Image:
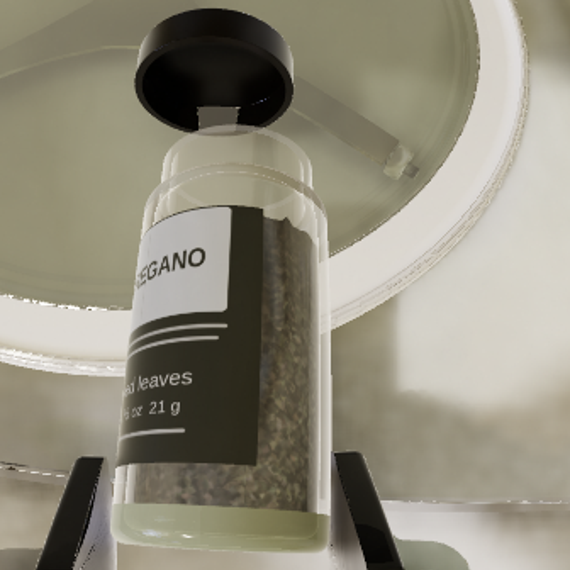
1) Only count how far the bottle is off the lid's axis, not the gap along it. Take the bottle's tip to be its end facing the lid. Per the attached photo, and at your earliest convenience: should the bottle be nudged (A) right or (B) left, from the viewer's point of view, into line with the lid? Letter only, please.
B

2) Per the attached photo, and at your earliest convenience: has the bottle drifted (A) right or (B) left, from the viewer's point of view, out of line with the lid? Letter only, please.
A

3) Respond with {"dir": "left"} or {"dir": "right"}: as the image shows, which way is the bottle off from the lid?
{"dir": "right"}

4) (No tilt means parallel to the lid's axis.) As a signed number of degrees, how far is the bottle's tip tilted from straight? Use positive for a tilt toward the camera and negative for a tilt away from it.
-4.6°

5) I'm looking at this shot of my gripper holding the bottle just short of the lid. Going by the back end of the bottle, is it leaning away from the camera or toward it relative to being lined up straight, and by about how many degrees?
Toward the camera, 4.6°

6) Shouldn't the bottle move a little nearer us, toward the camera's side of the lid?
No

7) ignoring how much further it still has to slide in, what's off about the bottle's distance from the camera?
it's too close

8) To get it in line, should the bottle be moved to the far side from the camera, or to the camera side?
To the far side from the camera, 2 mm.
